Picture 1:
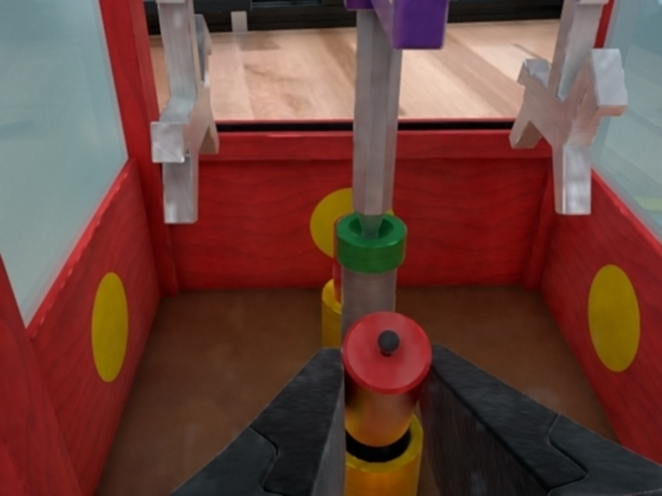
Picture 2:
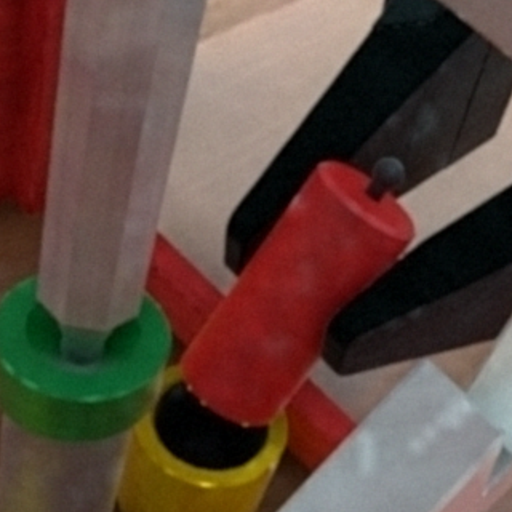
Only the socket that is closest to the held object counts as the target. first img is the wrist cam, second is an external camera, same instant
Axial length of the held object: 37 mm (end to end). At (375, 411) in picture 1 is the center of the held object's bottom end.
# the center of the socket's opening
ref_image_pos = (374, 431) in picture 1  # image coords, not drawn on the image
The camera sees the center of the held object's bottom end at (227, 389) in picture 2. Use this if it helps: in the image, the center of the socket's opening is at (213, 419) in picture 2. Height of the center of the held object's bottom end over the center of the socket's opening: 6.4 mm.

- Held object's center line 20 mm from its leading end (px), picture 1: (382, 376)
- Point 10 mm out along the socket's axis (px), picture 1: (376, 396)
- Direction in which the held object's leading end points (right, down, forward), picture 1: [0.01, 0.53, 0.85]
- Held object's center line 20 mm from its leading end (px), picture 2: (314, 273)
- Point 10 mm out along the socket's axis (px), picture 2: (229, 375)
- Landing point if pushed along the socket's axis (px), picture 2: (217, 418)
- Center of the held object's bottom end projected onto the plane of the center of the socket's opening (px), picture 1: (374, 433)

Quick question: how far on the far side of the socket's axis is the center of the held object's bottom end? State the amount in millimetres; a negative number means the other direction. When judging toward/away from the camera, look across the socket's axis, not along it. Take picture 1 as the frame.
-0.6

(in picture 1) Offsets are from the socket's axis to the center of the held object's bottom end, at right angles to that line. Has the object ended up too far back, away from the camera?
No

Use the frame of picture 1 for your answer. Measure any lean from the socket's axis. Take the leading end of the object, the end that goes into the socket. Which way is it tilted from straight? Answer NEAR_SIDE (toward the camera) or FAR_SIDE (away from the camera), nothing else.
FAR_SIDE

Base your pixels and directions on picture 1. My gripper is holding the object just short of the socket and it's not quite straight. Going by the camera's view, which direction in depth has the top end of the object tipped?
Toward the camera
